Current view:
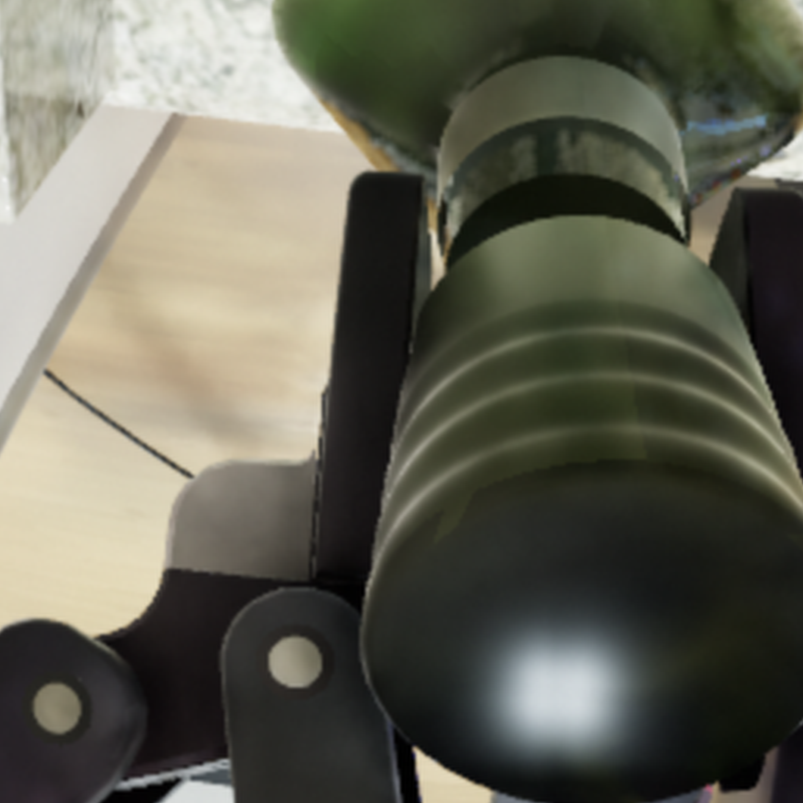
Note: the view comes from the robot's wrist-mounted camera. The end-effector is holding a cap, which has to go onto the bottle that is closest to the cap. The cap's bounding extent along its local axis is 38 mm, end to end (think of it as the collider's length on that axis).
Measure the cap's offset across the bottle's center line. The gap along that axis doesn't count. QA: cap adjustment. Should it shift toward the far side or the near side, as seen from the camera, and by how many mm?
Far side, 5.9 mm
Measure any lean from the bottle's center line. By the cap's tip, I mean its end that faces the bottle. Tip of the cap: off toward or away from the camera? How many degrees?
Away, 9°
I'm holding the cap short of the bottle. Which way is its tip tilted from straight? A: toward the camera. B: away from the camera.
B
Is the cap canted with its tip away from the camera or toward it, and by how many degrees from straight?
Tip away from the camera, 9°
